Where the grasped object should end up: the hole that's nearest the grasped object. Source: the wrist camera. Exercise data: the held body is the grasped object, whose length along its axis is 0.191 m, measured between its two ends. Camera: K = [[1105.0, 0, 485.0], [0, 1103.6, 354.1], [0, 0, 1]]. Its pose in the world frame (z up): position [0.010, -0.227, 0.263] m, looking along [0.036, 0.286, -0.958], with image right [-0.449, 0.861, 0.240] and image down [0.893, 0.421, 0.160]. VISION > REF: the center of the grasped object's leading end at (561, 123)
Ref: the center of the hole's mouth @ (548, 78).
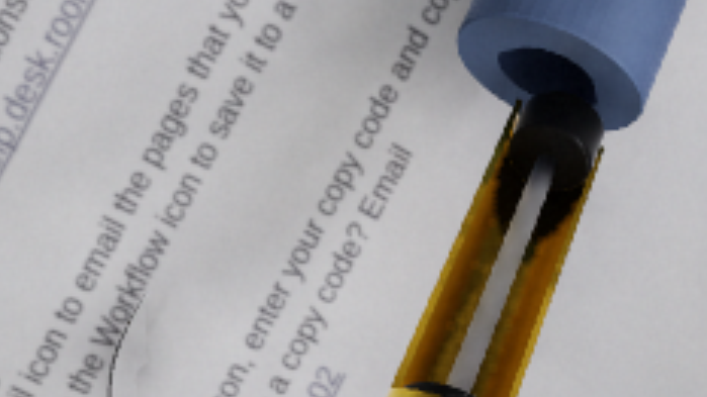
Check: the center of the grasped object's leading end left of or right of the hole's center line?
Right
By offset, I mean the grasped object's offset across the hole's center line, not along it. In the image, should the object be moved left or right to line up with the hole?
Left
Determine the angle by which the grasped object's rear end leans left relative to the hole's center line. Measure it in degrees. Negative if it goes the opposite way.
-0.3
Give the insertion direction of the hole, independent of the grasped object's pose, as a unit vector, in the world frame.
[-0.96, 0.00, -0.26]
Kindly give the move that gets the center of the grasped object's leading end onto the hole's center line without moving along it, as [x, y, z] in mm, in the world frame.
[-0.7, -6.3, 2.7]
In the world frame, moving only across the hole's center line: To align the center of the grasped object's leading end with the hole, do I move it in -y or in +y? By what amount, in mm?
-y, 6 mm
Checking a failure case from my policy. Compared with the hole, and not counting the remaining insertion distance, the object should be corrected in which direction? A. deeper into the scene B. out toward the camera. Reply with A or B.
B
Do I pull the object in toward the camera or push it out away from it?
Pull it in toward the camera, 4 mm.
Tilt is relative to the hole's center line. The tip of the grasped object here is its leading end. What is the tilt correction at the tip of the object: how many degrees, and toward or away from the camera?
22.8° toward the camera
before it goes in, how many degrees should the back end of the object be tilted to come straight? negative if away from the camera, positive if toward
-22.8°
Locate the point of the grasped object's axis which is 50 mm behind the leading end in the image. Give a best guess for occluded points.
(480, 328)
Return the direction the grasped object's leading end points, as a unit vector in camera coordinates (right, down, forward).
[0.29, -0.76, 0.58]
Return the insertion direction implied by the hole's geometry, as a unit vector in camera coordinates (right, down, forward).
[0.37, -0.90, 0.22]
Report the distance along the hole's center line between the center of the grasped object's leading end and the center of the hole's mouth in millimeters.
5 mm
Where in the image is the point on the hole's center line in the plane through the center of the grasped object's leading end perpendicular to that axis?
(538, 101)
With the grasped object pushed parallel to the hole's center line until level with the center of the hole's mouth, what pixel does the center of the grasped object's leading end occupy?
(571, 100)
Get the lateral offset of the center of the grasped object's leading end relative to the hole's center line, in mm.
7 mm
